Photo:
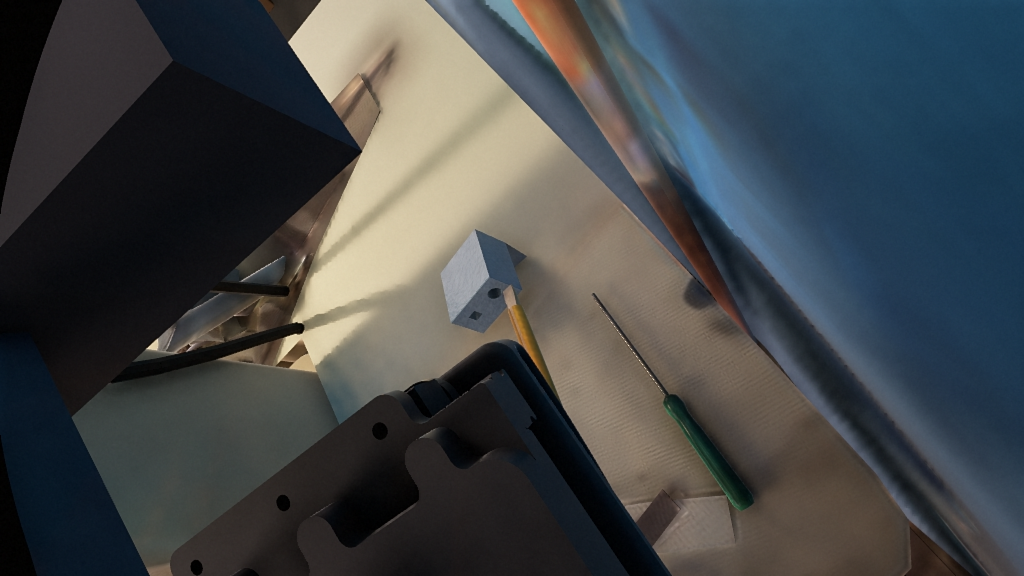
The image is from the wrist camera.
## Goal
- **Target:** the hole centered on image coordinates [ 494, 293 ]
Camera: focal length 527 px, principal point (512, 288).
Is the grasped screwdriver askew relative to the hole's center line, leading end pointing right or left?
Left
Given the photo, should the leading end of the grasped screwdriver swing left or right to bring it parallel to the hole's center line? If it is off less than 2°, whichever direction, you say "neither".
Right
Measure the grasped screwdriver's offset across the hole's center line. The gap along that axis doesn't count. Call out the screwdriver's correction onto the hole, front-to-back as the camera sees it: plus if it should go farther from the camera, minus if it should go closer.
+2.8 mm
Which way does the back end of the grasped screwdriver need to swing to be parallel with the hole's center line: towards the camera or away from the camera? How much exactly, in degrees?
0°
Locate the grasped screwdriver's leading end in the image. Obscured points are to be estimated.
(507, 288)
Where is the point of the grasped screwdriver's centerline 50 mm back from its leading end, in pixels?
(540, 365)
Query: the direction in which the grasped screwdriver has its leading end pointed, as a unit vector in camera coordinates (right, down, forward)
[-0.29, -0.65, 0.70]
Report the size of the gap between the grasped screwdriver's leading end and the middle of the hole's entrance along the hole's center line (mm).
2.1 mm
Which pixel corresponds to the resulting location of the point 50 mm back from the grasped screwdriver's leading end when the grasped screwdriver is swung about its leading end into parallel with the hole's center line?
(533, 368)
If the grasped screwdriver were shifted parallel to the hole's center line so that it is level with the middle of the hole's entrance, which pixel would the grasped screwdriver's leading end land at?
(506, 285)
